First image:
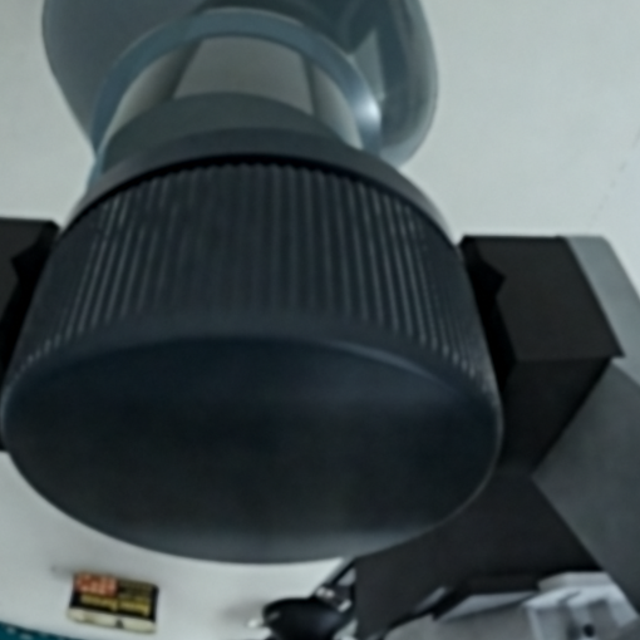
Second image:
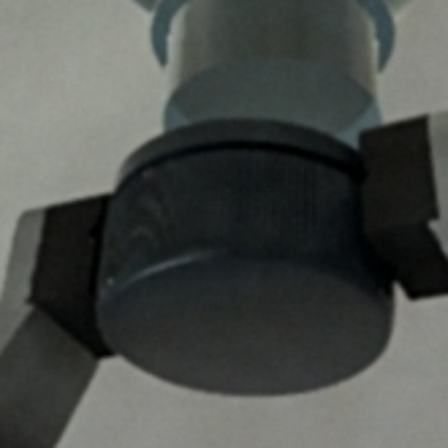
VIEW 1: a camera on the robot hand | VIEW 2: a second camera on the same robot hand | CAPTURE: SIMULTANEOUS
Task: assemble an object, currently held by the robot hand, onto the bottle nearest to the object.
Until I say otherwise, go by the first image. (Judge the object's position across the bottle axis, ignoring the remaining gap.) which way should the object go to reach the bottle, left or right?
left
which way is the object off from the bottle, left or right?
right
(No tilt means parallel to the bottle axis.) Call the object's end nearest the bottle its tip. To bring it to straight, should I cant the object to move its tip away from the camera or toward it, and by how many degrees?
Tip away from the camera, 2°
